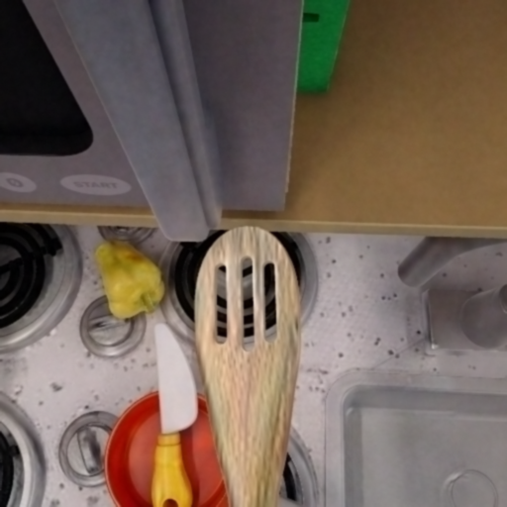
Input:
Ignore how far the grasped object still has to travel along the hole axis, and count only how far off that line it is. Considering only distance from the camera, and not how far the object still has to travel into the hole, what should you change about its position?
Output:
Move it closer to the camera
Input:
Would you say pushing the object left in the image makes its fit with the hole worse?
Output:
Yes
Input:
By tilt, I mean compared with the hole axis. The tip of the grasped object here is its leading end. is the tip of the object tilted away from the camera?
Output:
no
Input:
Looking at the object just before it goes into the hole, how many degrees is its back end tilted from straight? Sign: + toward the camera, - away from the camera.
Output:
-4°
